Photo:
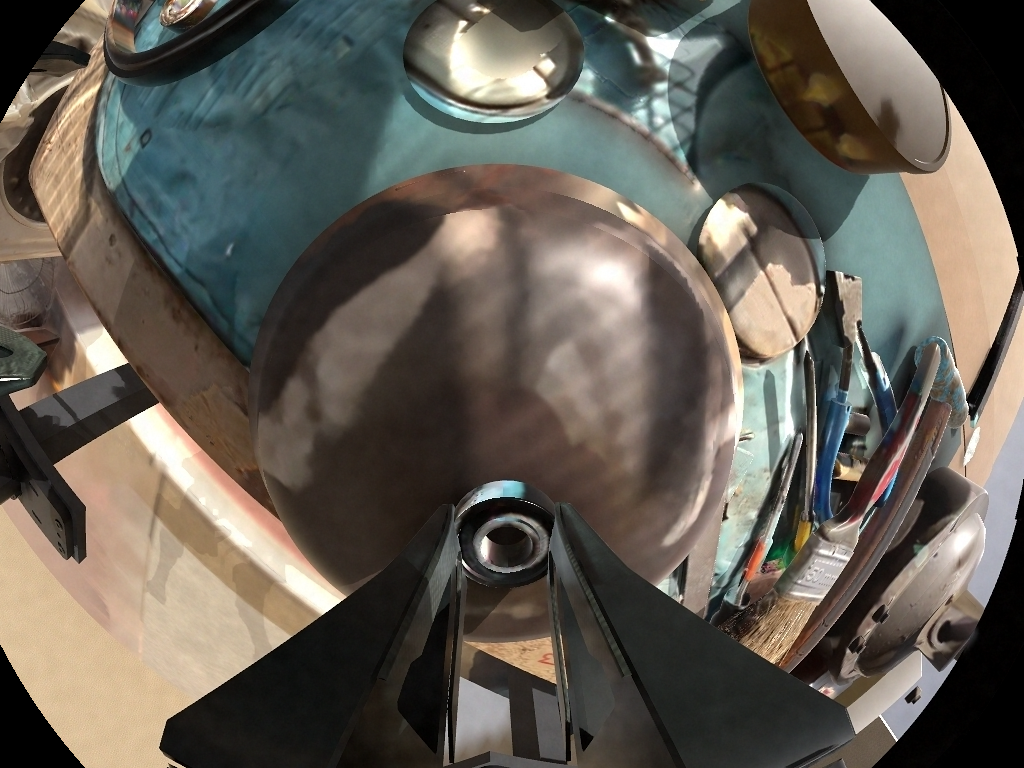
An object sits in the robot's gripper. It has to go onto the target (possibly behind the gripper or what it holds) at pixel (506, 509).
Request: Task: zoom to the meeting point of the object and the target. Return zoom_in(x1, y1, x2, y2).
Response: zoom_in(230, 268, 730, 768)
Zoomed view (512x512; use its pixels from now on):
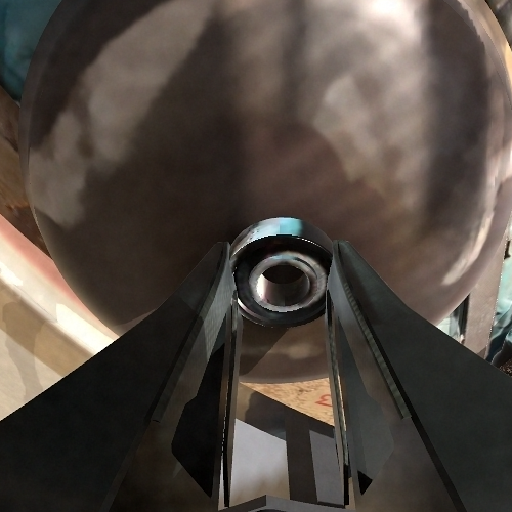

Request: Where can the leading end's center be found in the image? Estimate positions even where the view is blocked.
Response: [282, 265]

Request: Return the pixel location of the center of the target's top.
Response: [283, 246]

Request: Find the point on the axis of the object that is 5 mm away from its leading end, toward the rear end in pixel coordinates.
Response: [283, 276]

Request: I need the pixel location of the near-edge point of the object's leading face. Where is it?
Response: [278, 216]

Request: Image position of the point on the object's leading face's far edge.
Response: [285, 306]

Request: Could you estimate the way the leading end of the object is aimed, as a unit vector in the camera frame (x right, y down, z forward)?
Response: [-0.03, -0.23, 0.97]

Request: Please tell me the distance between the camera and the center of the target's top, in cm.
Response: 10.8 cm

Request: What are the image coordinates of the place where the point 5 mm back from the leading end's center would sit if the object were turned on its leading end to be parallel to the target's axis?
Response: [283, 277]

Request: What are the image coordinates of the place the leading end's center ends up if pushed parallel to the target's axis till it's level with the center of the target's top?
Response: [281, 250]

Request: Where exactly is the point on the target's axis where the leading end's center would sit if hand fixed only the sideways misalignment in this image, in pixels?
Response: [284, 261]

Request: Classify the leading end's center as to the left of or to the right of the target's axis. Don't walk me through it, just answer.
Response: Left

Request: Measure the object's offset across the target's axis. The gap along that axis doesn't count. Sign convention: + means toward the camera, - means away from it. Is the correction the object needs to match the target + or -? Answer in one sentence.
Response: The correction is +.

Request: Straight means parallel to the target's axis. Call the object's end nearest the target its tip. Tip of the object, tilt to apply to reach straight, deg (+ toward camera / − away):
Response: 4°

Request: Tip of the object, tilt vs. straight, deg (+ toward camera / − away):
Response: -4°
